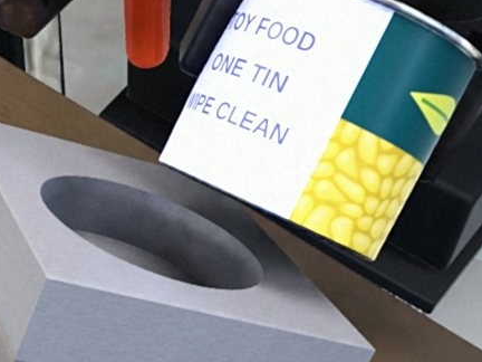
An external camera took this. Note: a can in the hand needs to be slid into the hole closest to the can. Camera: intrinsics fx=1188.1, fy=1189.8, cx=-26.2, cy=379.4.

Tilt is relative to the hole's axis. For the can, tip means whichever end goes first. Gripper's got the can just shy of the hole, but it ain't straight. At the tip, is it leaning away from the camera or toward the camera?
Toward
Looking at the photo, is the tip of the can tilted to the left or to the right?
To the left.
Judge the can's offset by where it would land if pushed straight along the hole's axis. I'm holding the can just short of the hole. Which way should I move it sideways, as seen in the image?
Left.
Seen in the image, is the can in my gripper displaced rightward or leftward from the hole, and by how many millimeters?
Rightward, 25.2 mm
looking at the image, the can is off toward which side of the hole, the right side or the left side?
the right side
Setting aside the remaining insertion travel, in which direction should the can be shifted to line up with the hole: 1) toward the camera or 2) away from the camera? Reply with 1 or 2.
1
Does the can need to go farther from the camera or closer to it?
Closer to the camera, by 13.4 mm.
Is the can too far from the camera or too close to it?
Too far from the camera, by 13.4 mm.
